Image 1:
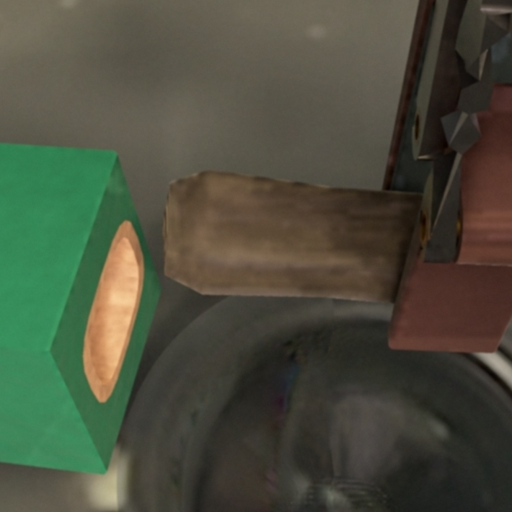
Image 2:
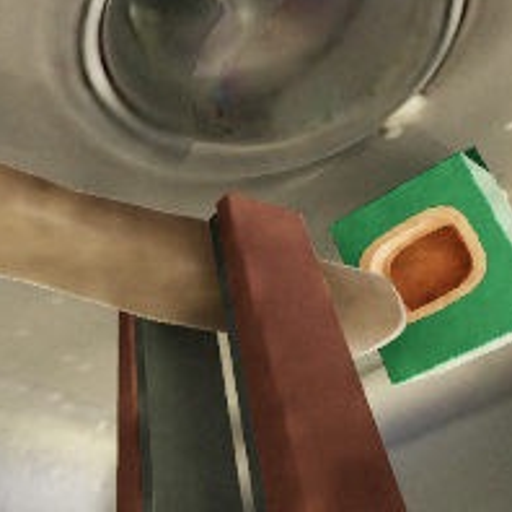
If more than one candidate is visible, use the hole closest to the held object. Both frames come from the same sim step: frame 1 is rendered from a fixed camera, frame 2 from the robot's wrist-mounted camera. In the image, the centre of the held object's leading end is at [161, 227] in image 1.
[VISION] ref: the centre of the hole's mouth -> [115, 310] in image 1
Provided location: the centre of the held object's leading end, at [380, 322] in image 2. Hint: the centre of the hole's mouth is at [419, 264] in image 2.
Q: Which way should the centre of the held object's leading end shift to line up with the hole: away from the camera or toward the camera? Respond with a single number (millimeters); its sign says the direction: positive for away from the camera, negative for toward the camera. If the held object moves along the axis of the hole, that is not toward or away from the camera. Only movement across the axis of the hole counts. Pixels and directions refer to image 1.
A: 0
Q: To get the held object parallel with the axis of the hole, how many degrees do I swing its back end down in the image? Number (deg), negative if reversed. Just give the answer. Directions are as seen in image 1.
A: 0
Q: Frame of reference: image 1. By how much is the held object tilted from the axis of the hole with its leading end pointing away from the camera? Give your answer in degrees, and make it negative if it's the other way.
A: -18
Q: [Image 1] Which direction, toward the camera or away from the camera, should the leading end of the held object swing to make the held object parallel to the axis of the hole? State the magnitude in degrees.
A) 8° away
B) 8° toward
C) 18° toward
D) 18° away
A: D
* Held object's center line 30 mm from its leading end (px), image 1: [315, 239]
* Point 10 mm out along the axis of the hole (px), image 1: [164, 315]
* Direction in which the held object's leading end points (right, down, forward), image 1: [-0.99, -0.08, -0.09]
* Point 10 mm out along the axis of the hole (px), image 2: [406, 262]
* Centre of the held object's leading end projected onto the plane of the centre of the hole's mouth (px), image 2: [391, 322]
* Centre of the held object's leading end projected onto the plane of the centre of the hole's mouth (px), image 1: [123, 224]
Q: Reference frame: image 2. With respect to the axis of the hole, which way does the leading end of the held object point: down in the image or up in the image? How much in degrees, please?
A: Down, 8°
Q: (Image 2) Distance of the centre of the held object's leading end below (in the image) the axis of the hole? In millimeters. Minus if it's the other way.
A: 15
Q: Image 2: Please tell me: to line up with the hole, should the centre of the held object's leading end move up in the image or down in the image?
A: Up
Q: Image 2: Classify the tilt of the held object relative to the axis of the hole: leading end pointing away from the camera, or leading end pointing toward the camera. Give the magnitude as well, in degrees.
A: Toward, 16°
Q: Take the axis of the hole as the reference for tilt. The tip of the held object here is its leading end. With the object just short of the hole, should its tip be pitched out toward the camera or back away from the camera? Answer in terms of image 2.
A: Back away from the camera
